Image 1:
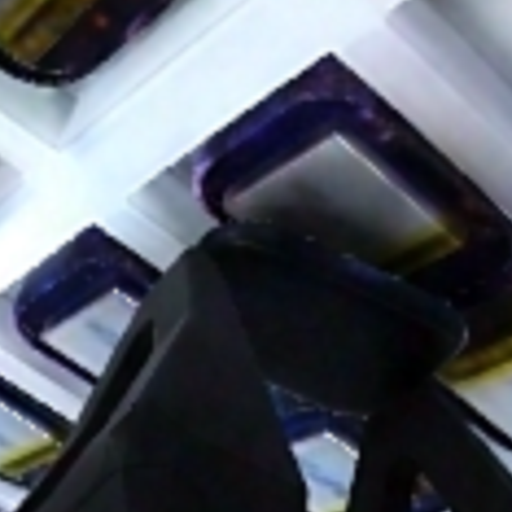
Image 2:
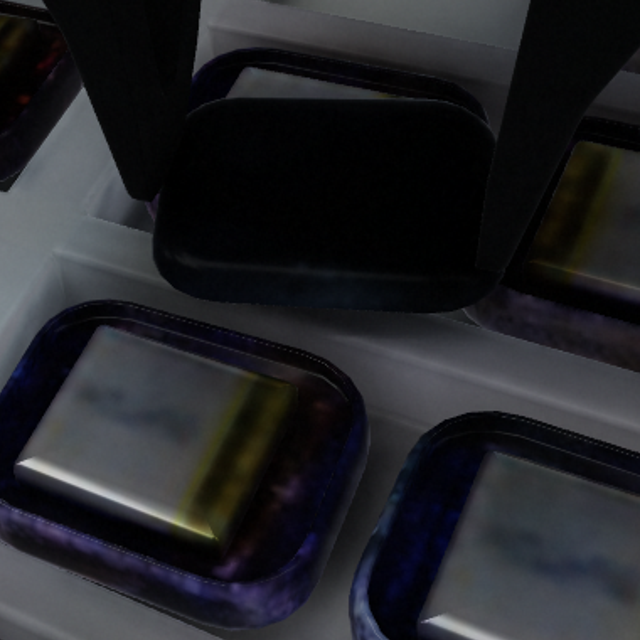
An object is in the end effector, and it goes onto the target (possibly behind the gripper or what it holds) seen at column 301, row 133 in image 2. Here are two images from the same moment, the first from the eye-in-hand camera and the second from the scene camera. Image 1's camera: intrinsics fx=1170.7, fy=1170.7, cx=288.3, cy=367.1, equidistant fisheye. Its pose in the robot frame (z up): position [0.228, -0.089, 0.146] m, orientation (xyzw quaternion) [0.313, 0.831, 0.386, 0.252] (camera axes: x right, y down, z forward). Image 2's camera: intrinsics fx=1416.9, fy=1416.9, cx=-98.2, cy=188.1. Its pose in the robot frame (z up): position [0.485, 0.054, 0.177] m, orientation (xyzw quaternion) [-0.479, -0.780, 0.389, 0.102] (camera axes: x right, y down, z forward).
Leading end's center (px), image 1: (309, 322)
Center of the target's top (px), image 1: (342, 228)
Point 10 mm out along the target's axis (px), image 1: (332, 277)
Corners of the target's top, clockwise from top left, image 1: (216, 210), (337, 133), (469, 248), (346, 310)
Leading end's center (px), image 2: (325, 201)
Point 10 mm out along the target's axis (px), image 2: (300, 83)
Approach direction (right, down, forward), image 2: [0.21, 0.70, 0.68]
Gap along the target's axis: 4.5 mm
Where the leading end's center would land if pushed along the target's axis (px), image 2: (325, 222)
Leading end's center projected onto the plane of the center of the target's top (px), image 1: (313, 301)
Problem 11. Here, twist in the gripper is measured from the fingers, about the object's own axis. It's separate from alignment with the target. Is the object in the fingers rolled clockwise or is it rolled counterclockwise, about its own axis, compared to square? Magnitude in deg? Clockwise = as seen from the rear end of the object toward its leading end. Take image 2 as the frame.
Counterclockwise, 11.4°
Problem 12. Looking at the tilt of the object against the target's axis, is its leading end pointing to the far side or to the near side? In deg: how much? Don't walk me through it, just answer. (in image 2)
Far side, 1.9°
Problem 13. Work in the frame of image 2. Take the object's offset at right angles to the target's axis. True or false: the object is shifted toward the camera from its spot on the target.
True
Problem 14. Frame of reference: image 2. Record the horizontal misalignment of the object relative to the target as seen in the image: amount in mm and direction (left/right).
3.1 mm right
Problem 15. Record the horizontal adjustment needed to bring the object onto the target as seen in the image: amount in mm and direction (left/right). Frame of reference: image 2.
3.1 mm left
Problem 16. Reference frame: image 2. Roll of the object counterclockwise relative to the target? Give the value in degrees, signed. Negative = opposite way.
+18.0
